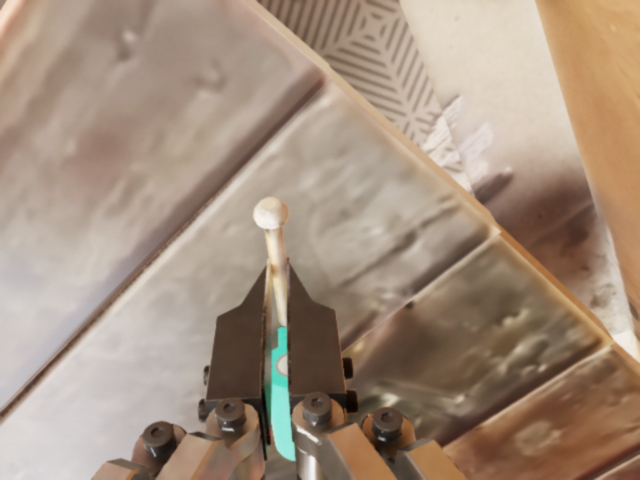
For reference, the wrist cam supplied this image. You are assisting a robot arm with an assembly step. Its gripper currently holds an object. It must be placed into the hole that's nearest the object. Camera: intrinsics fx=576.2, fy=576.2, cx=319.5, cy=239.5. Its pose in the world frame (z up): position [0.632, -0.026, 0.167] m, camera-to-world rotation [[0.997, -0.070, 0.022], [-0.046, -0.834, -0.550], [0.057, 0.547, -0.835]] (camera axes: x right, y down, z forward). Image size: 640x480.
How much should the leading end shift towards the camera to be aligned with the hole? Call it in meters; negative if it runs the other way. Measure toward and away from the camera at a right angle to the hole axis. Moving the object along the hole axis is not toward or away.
-0.0001
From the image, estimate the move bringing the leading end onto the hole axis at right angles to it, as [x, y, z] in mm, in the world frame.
[-0.3, 0.0, 0.0]
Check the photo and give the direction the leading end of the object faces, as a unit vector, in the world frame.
[0.01, -0.97, -0.26]
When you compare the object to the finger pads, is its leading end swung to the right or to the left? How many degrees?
2 deg right
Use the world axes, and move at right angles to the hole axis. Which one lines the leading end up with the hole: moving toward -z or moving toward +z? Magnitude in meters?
0.0000 m
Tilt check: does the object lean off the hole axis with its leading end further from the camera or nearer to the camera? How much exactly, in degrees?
15 deg further
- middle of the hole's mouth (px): (292, 364)
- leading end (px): (286, 320)
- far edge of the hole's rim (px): (290, 354)
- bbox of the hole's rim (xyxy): [278, 354, 305, 374]
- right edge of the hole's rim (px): (306, 362)
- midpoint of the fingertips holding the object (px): (279, 259)
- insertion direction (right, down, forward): [0.07, 0.83, 0.55]
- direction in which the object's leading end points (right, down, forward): [0.04, 0.66, 0.75]
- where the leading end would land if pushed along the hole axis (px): (292, 364)
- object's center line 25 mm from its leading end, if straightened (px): (278, 259)
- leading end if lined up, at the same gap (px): (285, 320)
